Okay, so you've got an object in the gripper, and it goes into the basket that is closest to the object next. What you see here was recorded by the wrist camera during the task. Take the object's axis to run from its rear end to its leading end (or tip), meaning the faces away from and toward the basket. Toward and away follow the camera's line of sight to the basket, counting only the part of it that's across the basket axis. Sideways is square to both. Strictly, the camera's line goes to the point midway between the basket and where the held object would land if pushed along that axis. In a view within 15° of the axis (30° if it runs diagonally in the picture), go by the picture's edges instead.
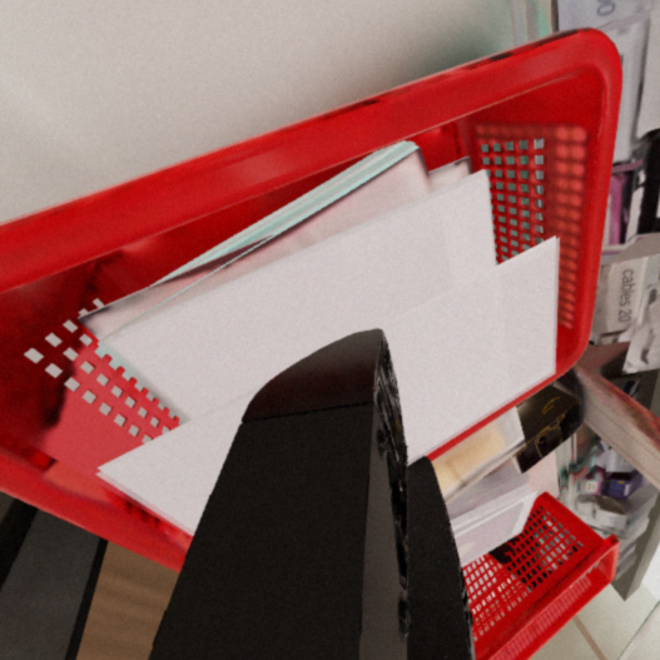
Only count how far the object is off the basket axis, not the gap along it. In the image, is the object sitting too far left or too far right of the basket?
Left

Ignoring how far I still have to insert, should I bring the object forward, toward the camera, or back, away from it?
I should bring it forward.
